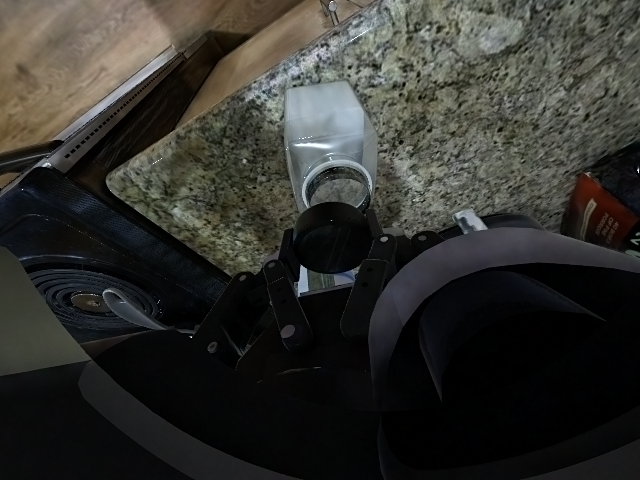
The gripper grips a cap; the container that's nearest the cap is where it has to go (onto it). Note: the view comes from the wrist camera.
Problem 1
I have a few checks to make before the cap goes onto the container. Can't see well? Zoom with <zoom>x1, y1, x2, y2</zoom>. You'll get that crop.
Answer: <zoom>260, 130, 410, 280</zoom>
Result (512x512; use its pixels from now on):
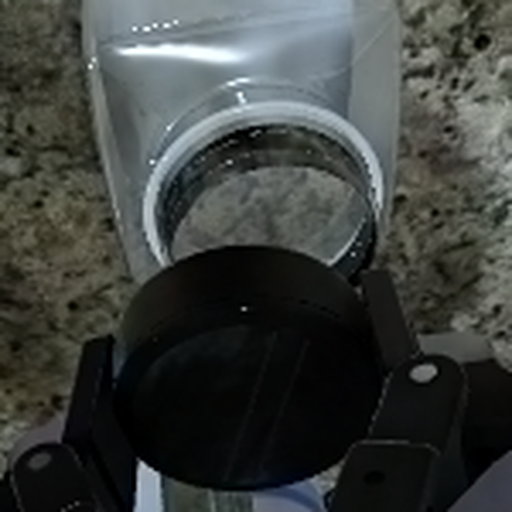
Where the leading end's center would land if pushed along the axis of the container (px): (233, 295)
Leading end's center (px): (242, 345)
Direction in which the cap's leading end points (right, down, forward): [-0.04, -0.71, 0.71]
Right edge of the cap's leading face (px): (368, 323)
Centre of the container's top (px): (274, 255)
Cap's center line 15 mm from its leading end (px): (247, 395)
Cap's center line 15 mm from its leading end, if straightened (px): (251, 397)
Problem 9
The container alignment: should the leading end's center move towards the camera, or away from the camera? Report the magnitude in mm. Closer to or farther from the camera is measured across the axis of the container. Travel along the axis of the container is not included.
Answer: Towards, 9.2 mm
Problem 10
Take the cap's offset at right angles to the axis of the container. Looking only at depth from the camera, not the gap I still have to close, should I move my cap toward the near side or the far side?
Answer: Toward the near side.
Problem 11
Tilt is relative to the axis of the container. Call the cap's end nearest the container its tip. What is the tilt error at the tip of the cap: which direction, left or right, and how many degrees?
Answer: Right, 3.1°
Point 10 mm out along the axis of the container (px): (281, 285)
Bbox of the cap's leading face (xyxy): [114, 242, 369, 429]
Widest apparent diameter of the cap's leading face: 255 px
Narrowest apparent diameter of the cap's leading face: 185 px
